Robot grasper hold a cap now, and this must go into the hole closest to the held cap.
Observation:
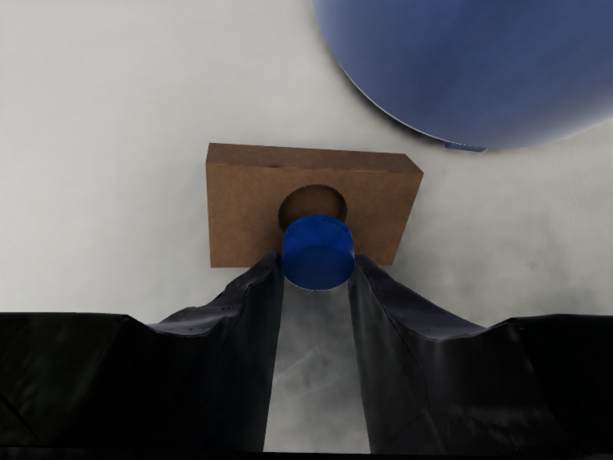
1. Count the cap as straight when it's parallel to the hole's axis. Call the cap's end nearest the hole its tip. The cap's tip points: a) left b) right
b
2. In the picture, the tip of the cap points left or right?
right
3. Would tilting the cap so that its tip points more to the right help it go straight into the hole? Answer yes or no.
no
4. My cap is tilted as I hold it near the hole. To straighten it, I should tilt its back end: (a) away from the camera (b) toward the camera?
b
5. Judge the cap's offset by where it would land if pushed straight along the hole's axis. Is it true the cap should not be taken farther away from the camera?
Yes
